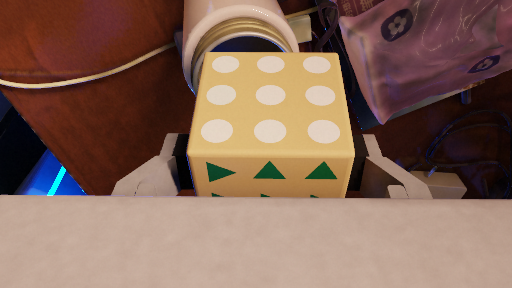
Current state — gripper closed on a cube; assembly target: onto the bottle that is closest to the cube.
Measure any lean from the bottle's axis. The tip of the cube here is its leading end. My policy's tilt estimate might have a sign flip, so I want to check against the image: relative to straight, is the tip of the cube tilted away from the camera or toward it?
The tip is tilted toward the camera.

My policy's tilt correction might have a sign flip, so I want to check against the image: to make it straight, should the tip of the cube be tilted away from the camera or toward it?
The tip should be tilted away from the camera.

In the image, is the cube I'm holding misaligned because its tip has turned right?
Yes

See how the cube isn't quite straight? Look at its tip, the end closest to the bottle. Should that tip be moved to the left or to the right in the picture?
Left
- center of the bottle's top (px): (246, 83)
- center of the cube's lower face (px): (270, 100)
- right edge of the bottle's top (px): (297, 68)
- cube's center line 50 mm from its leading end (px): (269, 185)
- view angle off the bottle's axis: 29 degrees
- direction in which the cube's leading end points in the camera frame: [0.03, -0.75, 0.66]
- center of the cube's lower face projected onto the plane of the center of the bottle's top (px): (264, 81)
